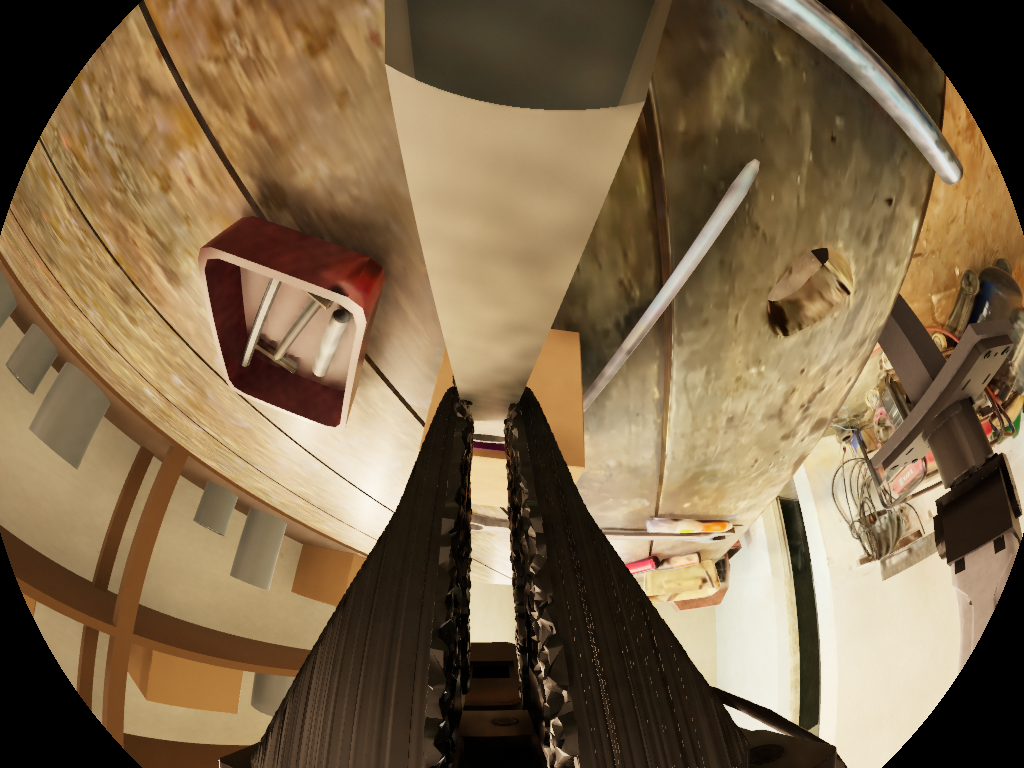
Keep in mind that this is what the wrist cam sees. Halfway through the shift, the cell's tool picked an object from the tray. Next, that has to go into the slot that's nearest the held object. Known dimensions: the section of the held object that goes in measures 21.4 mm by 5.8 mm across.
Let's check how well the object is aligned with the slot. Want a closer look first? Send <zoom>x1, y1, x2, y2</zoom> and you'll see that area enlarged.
<zoom>230, 150, 590, 510</zoom>
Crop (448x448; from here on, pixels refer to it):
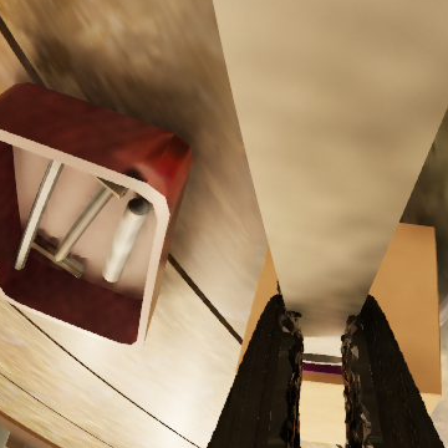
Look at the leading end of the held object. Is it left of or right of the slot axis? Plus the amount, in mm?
left, 6.4 mm
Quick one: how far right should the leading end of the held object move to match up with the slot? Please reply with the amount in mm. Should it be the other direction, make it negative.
6.4
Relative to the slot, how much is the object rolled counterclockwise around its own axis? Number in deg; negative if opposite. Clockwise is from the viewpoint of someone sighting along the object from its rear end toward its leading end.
2
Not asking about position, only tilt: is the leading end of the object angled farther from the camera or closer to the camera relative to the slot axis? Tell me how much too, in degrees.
farther, 22°
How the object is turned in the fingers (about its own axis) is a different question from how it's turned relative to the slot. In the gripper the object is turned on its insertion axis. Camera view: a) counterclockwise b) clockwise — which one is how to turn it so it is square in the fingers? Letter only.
a
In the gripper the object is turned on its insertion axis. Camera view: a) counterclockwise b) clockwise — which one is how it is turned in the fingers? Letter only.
b
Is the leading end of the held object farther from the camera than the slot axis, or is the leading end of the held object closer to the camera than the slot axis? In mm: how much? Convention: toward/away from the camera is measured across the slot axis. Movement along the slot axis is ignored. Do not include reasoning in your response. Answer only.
closer, 0.4 mm
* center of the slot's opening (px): [342, 362]
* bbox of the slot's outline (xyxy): [298, 345, 385, 379]
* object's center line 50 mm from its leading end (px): [323, 308]
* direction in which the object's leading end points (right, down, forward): [-0.08, 0.27, 0.96]
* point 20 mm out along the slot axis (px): [347, 321]
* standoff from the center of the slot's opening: 4.6 mm
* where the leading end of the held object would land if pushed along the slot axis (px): [319, 361]
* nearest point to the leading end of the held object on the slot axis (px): [343, 353]
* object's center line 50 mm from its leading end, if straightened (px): [326, 211]
